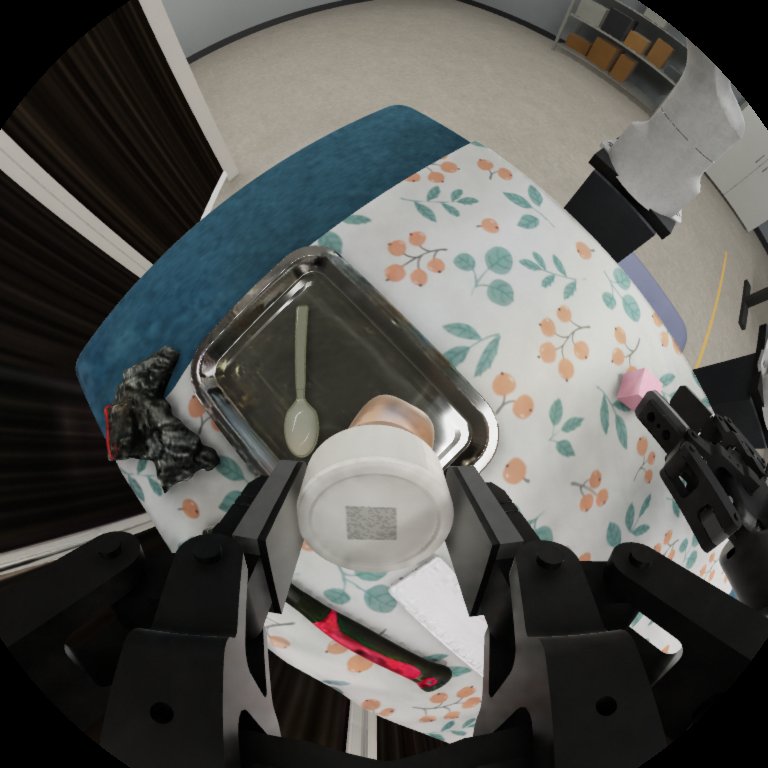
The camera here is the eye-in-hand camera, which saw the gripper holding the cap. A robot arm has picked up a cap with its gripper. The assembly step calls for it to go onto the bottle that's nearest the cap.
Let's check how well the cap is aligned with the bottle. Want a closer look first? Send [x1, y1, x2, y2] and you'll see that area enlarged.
[280, 390, 490, 600]
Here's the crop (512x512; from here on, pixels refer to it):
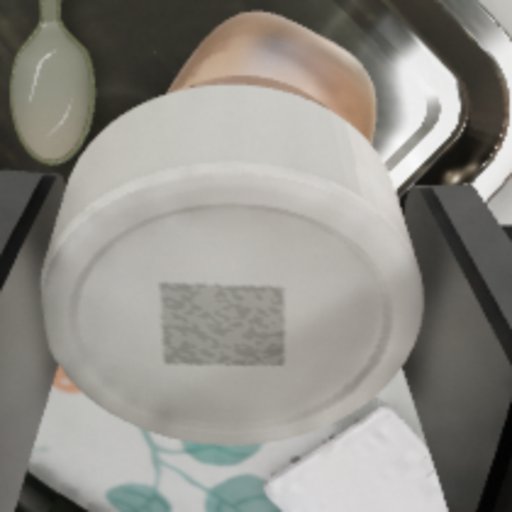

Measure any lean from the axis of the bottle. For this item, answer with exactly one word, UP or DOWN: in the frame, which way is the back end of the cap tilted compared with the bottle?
DOWN

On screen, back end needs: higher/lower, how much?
Higher, 27°

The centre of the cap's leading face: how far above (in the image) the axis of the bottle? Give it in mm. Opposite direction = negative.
-2

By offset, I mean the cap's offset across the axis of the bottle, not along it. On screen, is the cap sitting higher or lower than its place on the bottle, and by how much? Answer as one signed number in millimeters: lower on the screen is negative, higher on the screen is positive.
-2 mm

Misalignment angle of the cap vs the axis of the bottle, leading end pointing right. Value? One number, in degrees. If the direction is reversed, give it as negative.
0

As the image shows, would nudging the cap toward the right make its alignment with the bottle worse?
No

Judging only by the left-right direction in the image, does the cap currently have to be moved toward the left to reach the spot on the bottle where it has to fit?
No

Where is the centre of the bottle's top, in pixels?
(242,203)

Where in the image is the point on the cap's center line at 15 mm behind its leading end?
(230,315)

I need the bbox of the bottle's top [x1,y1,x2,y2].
[115, 76, 369, 325]

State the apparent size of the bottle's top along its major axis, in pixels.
256 px

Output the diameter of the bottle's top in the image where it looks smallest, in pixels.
247 px

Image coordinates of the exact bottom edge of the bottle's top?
(242,327)

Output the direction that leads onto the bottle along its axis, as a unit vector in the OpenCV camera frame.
[-0.03, 0.14, 0.99]

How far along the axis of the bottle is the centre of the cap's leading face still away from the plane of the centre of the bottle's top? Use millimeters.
Unclear when looking along the axis: about 14 to 26 mm. A side view would help.

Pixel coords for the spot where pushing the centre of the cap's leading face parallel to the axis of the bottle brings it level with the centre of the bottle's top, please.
(230,214)
